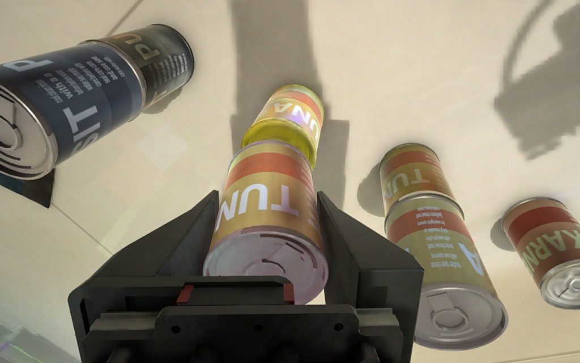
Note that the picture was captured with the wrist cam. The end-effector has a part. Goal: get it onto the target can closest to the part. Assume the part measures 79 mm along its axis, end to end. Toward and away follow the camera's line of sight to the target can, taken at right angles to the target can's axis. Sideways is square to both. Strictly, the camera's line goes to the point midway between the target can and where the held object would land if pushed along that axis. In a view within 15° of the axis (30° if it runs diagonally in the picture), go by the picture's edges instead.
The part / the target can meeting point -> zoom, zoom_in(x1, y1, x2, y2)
zoom_in(140, 70, 400, 330)
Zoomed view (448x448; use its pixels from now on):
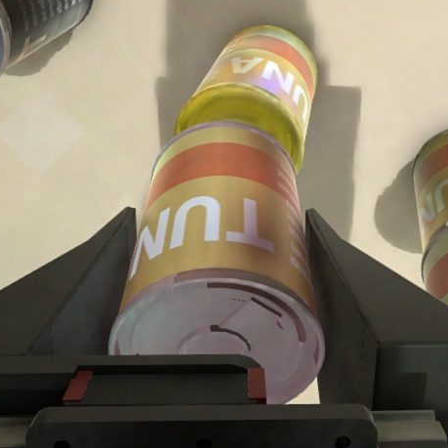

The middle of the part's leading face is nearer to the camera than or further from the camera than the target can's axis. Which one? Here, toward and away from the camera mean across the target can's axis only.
further

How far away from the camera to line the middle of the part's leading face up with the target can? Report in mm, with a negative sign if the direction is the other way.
-3.0

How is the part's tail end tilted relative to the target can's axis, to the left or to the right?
right

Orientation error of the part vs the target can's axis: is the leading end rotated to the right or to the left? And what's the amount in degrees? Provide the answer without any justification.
left, 11°

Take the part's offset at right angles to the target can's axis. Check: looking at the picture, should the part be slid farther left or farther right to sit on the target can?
Farther left

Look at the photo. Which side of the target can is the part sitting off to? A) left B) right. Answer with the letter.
B
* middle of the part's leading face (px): (224, 185)
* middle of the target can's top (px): (237, 147)
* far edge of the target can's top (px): (216, 196)
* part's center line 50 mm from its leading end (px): (221, 279)
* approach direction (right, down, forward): [0.17, -0.54, 0.82]
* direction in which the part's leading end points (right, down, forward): [-0.03, -0.57, 0.82]
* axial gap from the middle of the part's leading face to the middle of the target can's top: 23.7 mm
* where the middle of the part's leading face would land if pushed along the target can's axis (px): (237, 154)
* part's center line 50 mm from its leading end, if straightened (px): (186, 274)
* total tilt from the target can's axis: 12°
